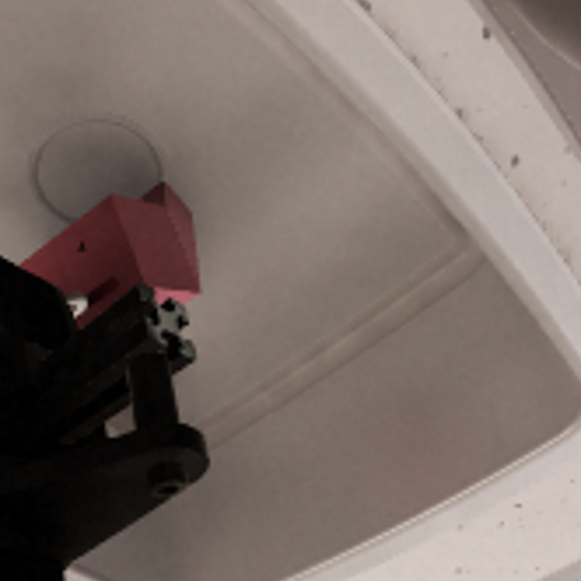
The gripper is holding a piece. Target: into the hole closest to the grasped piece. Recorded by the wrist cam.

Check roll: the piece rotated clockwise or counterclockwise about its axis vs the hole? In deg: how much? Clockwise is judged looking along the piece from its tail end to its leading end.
Counterclockwise, 5°
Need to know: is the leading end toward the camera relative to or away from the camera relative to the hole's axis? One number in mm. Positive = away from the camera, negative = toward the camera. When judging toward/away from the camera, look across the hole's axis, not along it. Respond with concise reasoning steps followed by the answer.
Leading end at (79, 309), hole at (98, 293)
Gap along the axis ≈ 6.4 mm
Pushed straight in, it lands at (96, 310)
Its miss has a component of 0.1 px away from the camera
Scale that way ≈ 3.0 px/mm
Offset = 0.1 / 3.0 = 0.0 mm
=> 0.0
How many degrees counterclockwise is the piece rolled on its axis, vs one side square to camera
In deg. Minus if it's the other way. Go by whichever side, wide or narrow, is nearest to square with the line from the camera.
33
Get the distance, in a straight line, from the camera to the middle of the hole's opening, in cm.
19.7 cm
